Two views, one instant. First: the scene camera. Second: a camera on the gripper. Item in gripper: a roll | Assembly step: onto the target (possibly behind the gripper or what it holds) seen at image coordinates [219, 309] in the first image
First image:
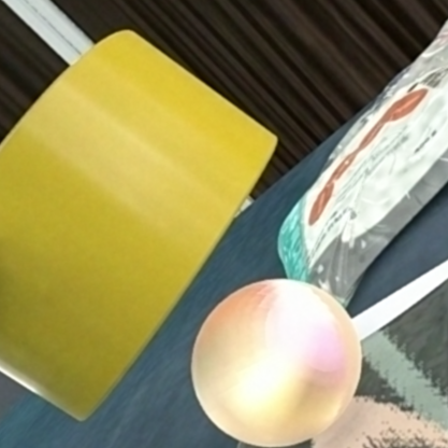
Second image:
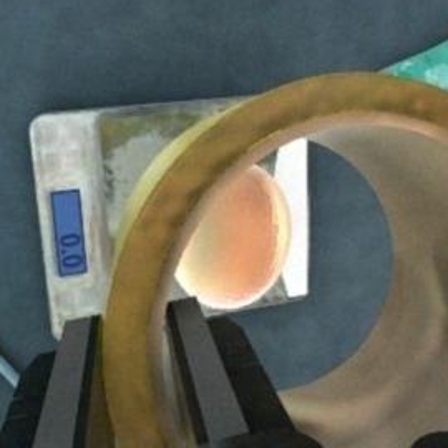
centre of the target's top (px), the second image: (246, 259)

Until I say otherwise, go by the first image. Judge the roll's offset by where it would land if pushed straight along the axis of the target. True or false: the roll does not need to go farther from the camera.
True
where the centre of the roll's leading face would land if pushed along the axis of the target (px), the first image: (216, 305)
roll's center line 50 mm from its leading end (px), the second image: (364, 328)
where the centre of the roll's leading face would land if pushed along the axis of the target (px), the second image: (261, 245)
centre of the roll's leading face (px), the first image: (181, 273)

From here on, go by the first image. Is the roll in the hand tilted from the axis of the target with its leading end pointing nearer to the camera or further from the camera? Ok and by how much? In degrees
nearer, 5.3 degrees

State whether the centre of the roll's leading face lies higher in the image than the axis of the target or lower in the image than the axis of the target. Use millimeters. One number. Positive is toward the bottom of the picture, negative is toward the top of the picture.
-0.3
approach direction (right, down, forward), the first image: [0.71, 0.67, 0.20]
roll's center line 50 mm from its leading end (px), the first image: (42, 179)
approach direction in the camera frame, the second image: [-0.20, -0.15, 0.97]

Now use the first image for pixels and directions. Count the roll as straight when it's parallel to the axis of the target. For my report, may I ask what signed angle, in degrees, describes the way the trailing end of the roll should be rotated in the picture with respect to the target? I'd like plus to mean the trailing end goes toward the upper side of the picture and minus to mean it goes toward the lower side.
+7.7°

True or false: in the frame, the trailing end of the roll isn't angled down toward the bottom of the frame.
False
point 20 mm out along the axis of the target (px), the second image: (266, 286)
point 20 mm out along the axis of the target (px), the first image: (170, 265)
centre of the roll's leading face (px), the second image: (277, 263)
